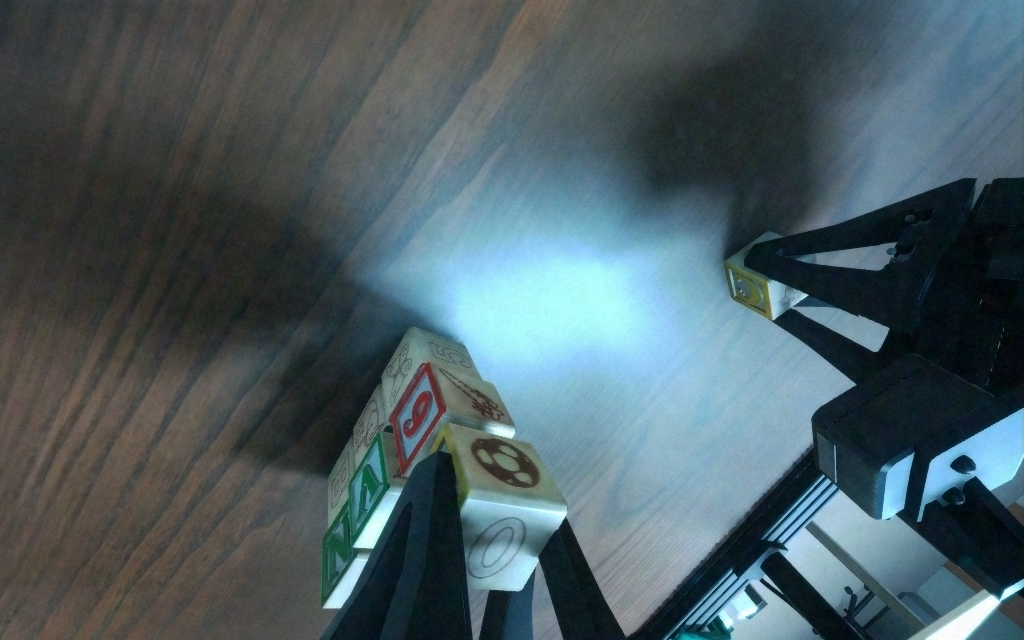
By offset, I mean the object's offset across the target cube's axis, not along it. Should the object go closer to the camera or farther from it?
Farther
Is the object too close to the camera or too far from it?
Too close
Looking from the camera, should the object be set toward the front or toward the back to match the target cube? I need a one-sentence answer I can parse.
It should be set toward the back.
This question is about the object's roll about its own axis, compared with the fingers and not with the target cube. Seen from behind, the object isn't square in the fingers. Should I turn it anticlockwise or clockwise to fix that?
clockwise
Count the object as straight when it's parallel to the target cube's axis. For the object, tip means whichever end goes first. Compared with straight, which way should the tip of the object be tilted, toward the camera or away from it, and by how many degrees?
Toward the camera, 7.3°
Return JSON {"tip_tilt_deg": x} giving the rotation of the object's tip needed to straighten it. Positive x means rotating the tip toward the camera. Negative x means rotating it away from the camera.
{"tip_tilt_deg": 7.3}
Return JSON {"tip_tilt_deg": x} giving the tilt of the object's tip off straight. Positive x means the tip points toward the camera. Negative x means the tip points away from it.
{"tip_tilt_deg": -7.3}
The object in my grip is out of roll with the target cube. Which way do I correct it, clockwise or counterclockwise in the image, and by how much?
Clockwise, by 3.7°.
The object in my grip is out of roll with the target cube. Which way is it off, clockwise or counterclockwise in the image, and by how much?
Counterclockwise, by 3.7°.
